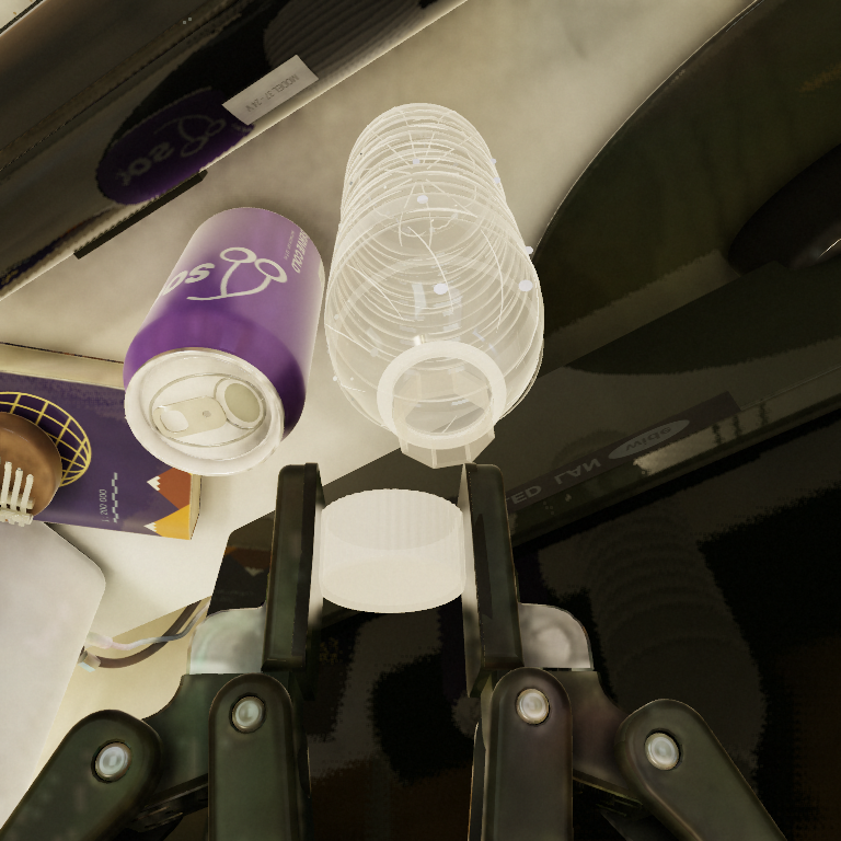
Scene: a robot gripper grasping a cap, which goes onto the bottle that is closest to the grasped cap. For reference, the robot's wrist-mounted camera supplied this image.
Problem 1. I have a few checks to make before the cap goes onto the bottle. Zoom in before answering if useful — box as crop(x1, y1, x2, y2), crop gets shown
crop(190, 260, 590, 660)
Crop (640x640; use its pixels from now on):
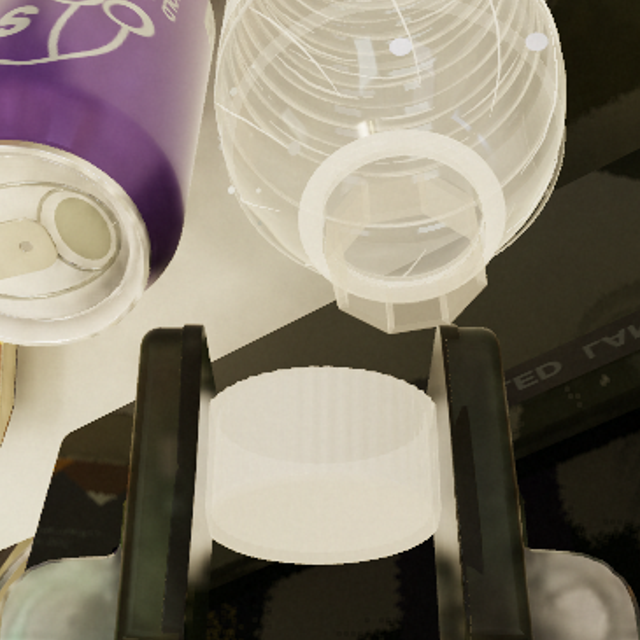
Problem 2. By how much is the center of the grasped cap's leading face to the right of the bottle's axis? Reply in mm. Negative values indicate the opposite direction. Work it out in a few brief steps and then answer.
Leading end at (322, 421), bottle at (408, 272)
Gap along the axis ≈ 30.1 mm
Pushed straight on, it lands at (321, 272)
Its miss has a component of 86.4 px to the left
Scale that way ≈ 6.9 px/mm
Offset = 86.4 / 6.9 = 12.5 mm
Final answer: -12.5
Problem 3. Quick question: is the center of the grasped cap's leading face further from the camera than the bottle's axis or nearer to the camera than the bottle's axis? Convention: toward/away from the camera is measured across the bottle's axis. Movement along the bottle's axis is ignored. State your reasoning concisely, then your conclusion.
Leading end at (322, 421), bottle at (408, 272)
Gap along the axis ≈ 30.1 mm
Pushed straight on, it lands at (321, 272)
Its miss has a component of 4.1 px nearer to the camera
Scale that way ≈ 5.44 px/mm
Offset = 4.1 / 5.44 = 0.8 mm
Final answer: nearer
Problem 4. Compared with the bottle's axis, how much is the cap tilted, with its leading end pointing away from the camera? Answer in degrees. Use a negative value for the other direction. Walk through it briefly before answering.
If it were straight, the cap would be seen about 45° from end-on
It's seen about 64° from end-on
Its tail end leans 64 - 45 = 19° further from the camera, so its leading end points nearer to the camera
Final answer: -19
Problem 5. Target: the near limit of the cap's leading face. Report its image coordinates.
(313, 365)
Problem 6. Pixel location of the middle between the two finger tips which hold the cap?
(320, 364)
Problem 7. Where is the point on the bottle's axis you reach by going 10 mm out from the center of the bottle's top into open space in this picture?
(412, 316)
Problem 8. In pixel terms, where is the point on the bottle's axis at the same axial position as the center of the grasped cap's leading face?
(423, 420)
